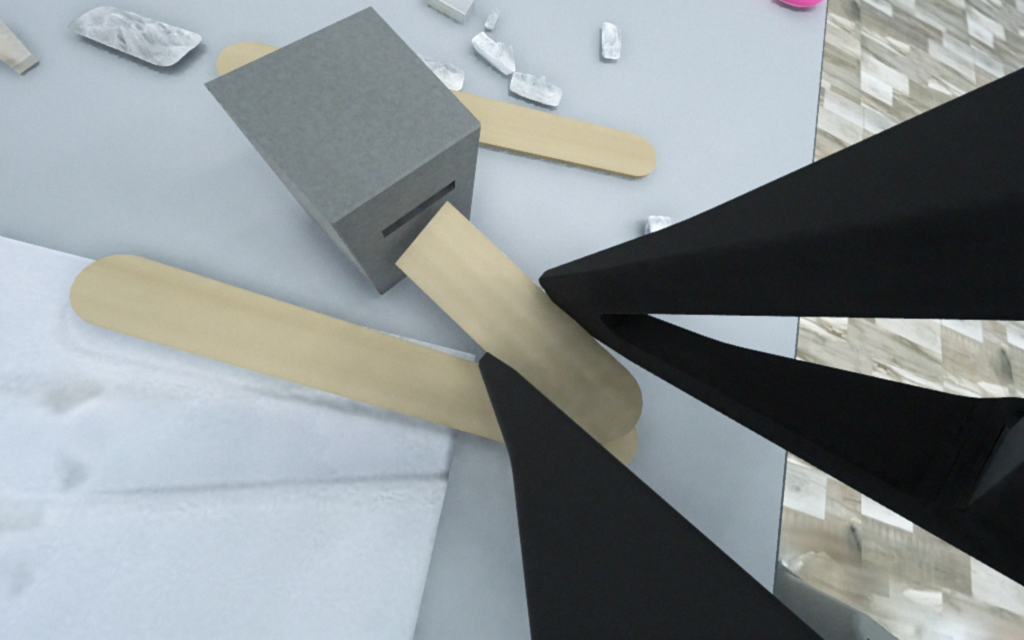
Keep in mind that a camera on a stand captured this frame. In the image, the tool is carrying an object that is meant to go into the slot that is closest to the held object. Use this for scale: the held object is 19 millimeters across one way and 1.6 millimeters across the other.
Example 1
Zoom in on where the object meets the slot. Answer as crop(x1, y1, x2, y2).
crop(270, 160, 610, 500)
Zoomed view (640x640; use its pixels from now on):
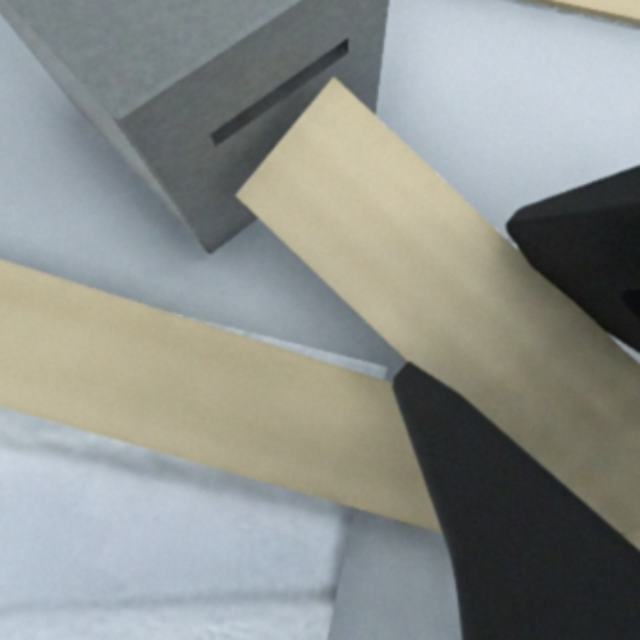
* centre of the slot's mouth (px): (283, 91)
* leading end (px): (286, 138)
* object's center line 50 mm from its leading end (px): (583, 420)
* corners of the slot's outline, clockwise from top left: (209, 134), (348, 37), (348, 53), (215, 147)
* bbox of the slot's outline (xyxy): [209, 37, 348, 147]
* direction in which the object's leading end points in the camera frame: [-0.72, -0.69, 0.05]
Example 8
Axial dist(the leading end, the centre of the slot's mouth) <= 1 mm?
no
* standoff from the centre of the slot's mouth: 4 mm
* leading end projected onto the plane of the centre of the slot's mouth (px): (266, 117)
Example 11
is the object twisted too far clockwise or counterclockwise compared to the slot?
counterclockwise
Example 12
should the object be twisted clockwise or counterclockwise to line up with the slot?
clockwise
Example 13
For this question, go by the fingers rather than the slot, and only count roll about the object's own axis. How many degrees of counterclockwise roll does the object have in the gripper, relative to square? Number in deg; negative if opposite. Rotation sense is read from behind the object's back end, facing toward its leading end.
+18.3
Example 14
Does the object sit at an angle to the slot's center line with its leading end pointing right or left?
left
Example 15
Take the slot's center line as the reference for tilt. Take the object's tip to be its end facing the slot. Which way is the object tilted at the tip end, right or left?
Left
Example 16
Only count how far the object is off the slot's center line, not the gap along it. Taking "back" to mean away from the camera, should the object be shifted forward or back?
forward
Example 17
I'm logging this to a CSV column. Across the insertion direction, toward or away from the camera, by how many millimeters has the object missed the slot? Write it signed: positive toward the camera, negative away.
-2
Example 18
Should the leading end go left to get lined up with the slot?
no
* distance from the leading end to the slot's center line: 4 mm
